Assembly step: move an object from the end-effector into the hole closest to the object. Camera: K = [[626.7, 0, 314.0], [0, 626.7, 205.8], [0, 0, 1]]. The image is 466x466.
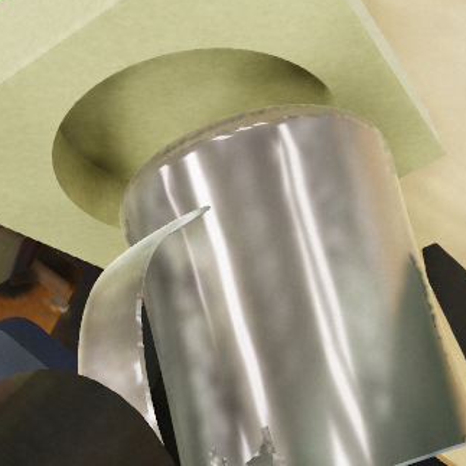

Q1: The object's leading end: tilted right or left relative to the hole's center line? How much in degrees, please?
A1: 3° left
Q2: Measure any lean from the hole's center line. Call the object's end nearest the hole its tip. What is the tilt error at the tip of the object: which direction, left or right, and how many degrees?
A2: Left, 3°
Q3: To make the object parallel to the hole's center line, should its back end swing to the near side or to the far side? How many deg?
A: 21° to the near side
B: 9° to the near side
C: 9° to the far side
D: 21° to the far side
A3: B
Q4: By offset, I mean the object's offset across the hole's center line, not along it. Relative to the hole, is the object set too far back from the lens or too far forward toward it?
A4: Too far back from the lens, 5 mm.
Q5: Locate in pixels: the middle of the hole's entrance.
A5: (206, 159)
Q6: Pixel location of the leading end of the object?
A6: (254, 174)
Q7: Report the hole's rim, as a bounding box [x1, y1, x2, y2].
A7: [52, 48, 343, 236]
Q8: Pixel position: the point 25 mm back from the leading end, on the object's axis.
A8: (277, 253)
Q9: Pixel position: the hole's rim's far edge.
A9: (225, 232)
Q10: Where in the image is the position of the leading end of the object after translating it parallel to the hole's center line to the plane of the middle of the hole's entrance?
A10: (250, 160)
